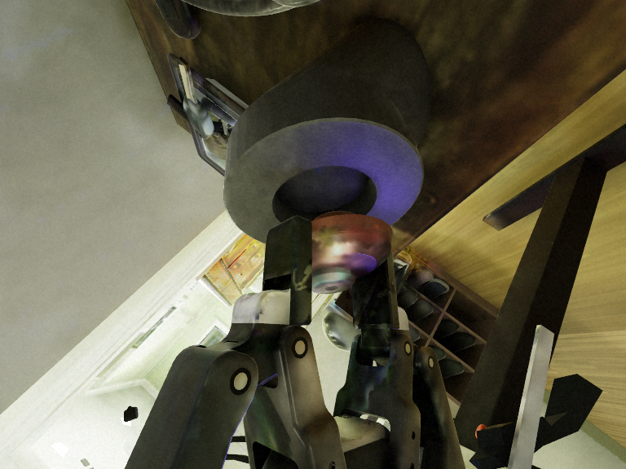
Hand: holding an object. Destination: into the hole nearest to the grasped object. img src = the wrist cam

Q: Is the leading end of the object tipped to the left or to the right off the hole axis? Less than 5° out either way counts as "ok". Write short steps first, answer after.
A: Leading end at (334, 224)
20 mm back along its center line: (340, 263)
If it were straight, that would be at (341, 263)
The difference has a component of 1.1 px to the left
At about 2.36 px/mm, that's 1.1 / 2.36 = 0.5 mm
Its tail end leans asin(0.5 / 20) = 1° that way, so its leading end points to the right
Answer: ok
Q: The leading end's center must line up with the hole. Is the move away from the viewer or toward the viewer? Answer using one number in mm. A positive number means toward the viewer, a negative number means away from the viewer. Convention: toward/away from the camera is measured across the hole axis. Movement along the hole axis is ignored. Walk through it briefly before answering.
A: Leading end at (334, 224), hole at (324, 204)
Gap along the axis ≈ 14.6 mm
Pushed straight in, it lands at (330, 200)
Its miss has a component of 3.5 px toward the viewer
Scale that way ≈ 1.24 px/mm
Offset = 3.5 / 1.24 = 2.8 mm
Answer: -2.8
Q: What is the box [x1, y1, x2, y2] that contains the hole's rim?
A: [272, 166, 376, 232]
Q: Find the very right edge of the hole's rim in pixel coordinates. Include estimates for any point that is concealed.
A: (377, 195)
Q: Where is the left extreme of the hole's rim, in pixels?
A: (273, 214)
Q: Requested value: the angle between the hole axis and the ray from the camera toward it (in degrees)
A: 53°
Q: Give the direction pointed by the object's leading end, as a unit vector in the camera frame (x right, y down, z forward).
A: [-0.09, -0.85, 0.52]
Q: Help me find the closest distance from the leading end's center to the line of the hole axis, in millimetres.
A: 4.1 mm
